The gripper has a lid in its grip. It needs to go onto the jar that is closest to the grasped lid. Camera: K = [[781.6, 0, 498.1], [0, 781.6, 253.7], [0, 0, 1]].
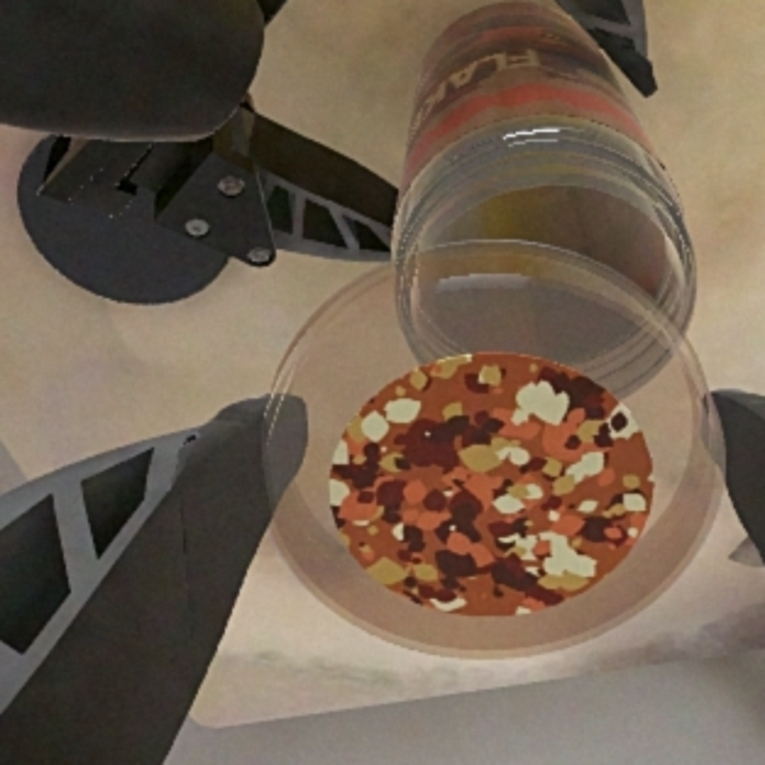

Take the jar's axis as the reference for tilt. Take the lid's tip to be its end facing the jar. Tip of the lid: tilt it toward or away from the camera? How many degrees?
Toward, 8°

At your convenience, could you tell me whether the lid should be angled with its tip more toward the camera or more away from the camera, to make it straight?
Toward

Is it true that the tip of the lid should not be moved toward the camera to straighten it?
No

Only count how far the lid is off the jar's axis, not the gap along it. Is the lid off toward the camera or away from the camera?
toward the camera

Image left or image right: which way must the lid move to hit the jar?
Image right
